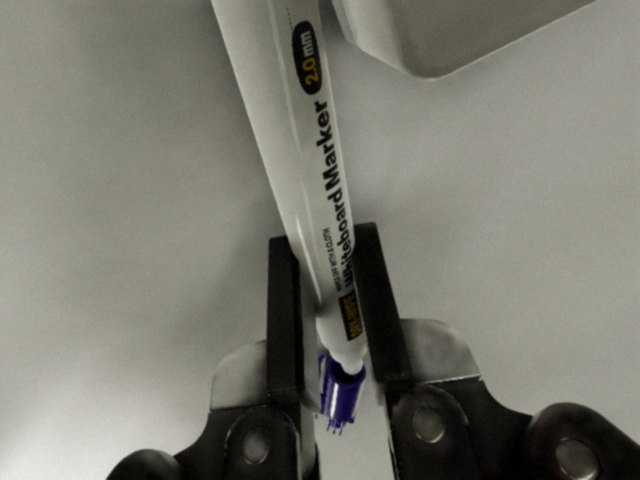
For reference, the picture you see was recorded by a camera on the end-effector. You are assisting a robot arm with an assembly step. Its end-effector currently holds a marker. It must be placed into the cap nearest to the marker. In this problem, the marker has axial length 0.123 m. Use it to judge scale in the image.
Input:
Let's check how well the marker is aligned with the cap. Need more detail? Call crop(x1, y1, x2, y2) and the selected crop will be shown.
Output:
crop(280, 310, 420, 450)
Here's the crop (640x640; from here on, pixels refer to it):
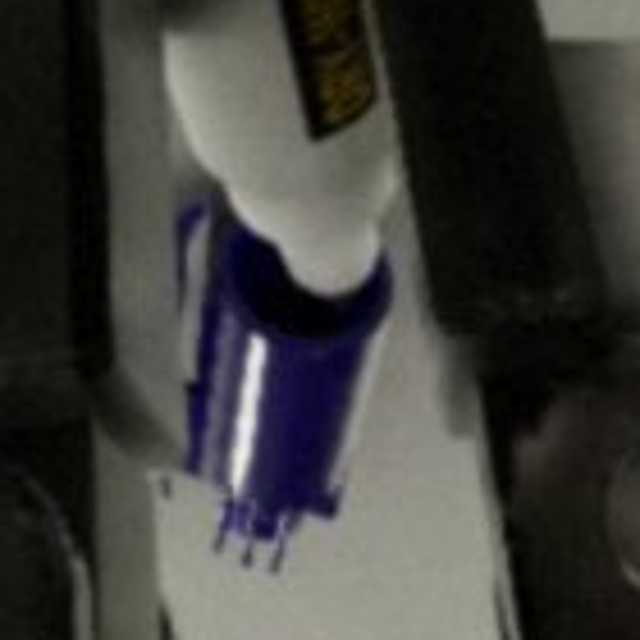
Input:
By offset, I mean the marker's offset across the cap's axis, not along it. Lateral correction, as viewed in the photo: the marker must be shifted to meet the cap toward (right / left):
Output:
Left
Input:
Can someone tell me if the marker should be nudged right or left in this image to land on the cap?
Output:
It should be nudged left.
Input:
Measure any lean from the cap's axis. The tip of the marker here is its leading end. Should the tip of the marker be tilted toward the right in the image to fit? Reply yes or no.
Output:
no
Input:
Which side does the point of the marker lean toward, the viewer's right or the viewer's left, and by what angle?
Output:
The viewer's right, 12.3°
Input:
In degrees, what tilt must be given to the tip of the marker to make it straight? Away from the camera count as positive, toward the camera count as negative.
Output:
-10.8°
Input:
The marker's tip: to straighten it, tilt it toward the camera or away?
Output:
Toward, by 10.8°.
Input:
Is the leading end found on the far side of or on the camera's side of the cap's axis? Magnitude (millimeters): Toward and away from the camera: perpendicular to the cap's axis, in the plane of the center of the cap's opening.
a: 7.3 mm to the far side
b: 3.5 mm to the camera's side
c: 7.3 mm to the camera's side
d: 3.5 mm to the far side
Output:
c
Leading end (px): (341, 294)
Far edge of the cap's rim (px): (320, 208)
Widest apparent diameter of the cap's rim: 154 px
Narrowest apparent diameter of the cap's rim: 130 px
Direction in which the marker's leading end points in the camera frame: [0.18, 0.73, 0.65]
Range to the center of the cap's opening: 14.3 cm
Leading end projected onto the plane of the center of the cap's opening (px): (327, 354)
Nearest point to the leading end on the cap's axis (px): (318, 210)
